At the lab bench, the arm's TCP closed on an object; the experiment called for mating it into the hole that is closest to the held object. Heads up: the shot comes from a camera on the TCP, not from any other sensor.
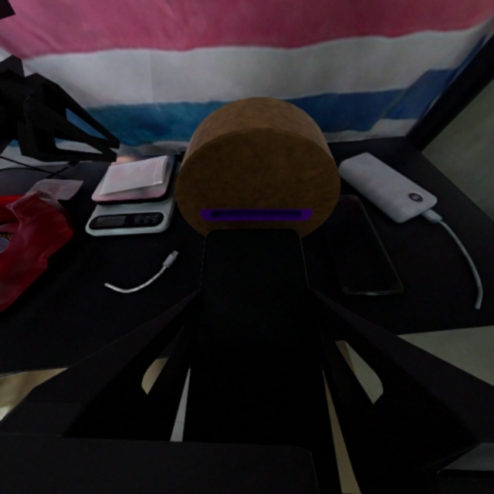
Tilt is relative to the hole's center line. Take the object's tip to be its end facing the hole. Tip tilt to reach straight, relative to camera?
5° away from the camera.

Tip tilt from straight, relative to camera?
5° toward the camera.

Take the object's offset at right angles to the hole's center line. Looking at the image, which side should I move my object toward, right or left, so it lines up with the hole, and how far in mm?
Right, 3 mm

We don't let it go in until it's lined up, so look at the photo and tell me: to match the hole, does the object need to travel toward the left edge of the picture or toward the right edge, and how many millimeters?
Toward the right edge, 3 mm

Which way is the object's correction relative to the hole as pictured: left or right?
Right
